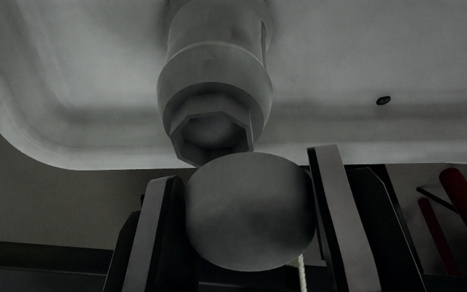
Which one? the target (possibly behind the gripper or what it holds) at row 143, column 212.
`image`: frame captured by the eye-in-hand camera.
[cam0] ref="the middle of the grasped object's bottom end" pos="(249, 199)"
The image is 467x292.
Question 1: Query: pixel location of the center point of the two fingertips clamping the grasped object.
(247, 180)
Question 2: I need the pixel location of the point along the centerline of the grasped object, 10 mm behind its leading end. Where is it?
(250, 234)
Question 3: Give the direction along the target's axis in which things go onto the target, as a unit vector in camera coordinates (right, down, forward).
[0.00, -0.70, 0.71]
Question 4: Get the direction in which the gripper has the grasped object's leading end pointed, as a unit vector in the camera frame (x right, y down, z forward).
[0.01, -0.67, 0.74]
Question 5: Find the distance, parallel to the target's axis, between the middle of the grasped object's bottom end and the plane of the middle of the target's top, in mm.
24.4 mm
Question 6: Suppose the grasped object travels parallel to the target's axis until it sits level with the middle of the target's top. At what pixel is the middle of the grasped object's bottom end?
(246, 130)
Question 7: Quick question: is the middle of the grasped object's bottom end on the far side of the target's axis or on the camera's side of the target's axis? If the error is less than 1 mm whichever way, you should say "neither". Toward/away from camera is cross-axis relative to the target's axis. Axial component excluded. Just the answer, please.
Camera's side
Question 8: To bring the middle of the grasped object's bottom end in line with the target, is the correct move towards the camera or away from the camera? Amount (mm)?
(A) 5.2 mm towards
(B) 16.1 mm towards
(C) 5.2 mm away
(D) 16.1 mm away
C
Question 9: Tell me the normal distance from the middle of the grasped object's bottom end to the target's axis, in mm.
11.2
